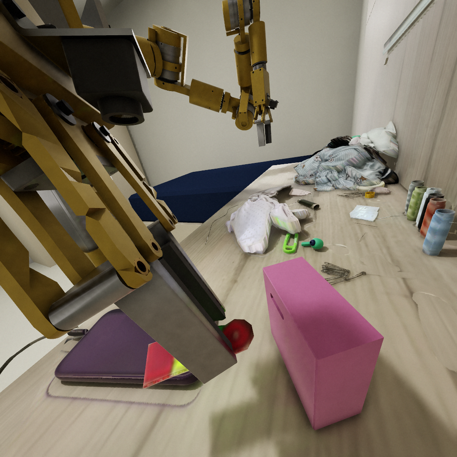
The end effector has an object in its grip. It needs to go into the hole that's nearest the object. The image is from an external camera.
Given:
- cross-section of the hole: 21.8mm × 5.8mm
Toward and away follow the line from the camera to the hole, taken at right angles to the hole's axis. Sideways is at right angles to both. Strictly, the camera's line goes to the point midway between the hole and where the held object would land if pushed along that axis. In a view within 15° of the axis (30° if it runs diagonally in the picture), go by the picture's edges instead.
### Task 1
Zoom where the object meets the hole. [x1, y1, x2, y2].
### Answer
[110, 210, 340, 440]
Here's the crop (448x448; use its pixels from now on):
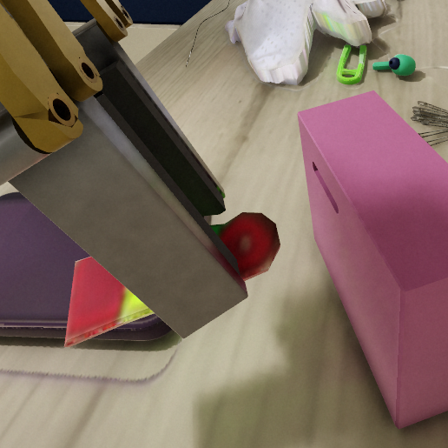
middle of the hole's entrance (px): [324, 186]
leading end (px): [278, 233]
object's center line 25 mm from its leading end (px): [208, 256]
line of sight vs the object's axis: 86 degrees
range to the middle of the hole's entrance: 14.1 cm
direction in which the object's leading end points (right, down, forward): [0.96, -0.26, 0.10]
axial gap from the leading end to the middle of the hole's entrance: 20.5 mm
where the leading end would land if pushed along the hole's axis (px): [334, 215]
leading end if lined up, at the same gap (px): [270, 203]
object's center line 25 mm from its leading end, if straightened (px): [208, 255]
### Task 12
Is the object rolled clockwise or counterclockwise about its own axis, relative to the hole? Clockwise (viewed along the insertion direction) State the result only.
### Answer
clockwise
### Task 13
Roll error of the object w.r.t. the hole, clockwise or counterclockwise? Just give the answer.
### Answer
clockwise
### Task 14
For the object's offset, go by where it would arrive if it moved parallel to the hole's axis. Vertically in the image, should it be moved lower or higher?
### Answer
Higher
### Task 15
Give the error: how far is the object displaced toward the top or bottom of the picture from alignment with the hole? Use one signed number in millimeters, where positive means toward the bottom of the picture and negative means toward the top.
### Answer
+9.6 mm
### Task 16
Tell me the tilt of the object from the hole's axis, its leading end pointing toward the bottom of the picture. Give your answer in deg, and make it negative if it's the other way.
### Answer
-1
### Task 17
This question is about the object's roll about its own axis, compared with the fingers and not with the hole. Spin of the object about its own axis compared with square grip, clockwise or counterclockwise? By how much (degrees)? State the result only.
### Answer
21 degrees clockwise
